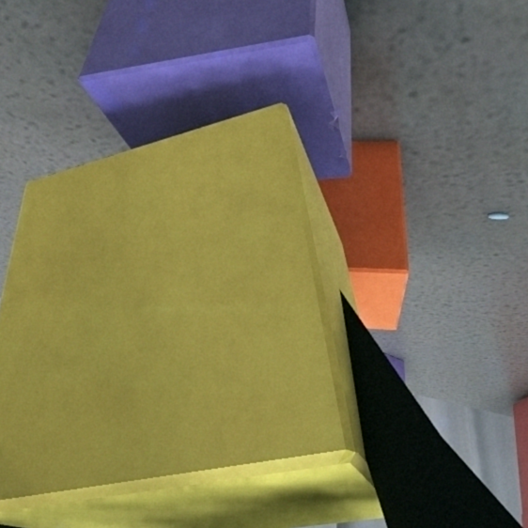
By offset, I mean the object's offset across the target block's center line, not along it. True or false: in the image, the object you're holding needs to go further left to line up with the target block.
False
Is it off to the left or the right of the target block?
left
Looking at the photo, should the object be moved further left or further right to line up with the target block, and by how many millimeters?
Further right, 2.2 mm
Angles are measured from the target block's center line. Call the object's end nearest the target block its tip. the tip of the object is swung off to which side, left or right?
left
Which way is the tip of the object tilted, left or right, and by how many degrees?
Left, 10 degrees
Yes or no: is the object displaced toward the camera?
No
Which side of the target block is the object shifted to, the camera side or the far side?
The far side, 5.8 mm.
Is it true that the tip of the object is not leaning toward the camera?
Yes
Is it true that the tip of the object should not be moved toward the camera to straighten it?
No
